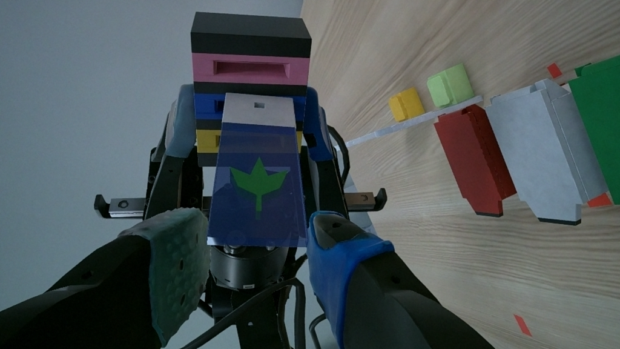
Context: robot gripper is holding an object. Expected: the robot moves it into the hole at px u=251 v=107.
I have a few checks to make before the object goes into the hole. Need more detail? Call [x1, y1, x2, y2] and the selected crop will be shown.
[160, 40, 440, 320]
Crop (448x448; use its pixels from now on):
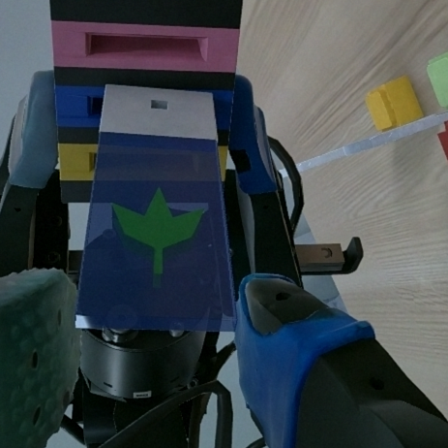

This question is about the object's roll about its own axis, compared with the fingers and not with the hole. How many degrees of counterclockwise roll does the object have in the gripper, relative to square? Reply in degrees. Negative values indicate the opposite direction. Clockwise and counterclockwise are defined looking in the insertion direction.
-6.8
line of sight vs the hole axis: 26.6°
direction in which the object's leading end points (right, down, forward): [-0.09, -0.62, 0.78]
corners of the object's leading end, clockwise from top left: [105, 83], [212, 92], [210, 104], [105, 95]

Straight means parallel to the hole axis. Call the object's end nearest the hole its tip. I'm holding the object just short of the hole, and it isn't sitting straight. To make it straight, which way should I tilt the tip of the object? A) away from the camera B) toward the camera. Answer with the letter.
A

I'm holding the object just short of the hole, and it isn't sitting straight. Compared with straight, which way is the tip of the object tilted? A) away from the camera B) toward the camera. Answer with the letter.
B

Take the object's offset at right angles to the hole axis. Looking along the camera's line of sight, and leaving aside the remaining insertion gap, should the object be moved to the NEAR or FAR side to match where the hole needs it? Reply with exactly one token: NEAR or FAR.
FAR

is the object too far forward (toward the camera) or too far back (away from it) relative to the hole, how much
too far forward, 4.3 mm
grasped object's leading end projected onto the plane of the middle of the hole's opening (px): [159, 91]

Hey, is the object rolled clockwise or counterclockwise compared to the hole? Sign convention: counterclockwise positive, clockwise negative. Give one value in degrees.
-1.6

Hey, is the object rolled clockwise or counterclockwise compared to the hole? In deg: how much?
clockwise, 1.6°
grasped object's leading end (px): [159, 94]

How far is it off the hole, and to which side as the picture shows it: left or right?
3.6 mm to the right

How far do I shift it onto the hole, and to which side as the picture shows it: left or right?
3.6 mm to the left

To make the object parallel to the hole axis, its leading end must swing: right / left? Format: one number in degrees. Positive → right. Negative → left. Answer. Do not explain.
-3.1

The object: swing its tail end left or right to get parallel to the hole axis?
right
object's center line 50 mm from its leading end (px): [158, 221]
